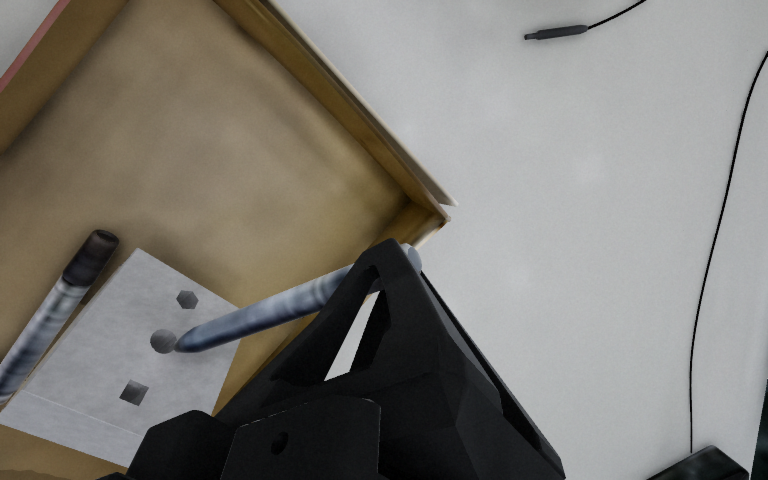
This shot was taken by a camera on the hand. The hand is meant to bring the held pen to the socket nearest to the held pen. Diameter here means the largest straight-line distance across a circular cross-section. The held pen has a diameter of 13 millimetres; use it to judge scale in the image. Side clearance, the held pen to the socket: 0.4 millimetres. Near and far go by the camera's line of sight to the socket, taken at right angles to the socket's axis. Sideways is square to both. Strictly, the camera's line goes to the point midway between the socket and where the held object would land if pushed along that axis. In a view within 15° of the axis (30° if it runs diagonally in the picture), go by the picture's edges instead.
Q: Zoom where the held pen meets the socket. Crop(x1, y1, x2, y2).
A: crop(120, 270, 250, 400)
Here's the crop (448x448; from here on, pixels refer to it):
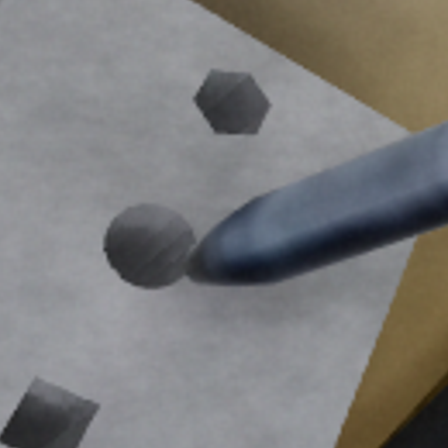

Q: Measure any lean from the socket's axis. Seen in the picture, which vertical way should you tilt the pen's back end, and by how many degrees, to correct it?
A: Up, 10°

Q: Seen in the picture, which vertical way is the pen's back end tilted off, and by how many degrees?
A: Down, 10°

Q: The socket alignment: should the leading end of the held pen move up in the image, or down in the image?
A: up

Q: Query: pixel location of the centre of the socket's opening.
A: x=151, y=245

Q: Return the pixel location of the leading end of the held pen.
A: x=204, y=263

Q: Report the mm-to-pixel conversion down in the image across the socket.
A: 6.4

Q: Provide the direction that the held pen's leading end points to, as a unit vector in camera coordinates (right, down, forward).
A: [-0.81, 0.34, 0.48]

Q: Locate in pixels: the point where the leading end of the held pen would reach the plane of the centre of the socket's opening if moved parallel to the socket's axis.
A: x=176, y=285

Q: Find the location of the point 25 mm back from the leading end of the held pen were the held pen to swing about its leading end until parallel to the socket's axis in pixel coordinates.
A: x=287, y=198
